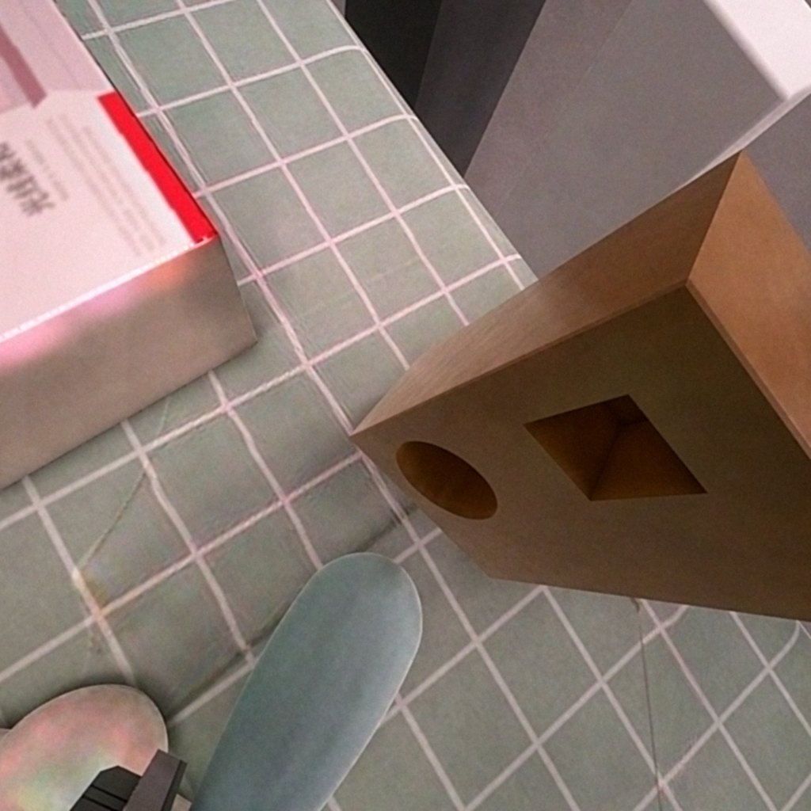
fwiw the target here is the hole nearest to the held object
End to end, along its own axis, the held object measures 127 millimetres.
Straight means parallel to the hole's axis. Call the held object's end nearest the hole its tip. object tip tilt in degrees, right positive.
-3

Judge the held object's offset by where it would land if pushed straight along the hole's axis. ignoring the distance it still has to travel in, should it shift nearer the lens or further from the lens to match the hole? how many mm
nearer the lens, 6.9 mm
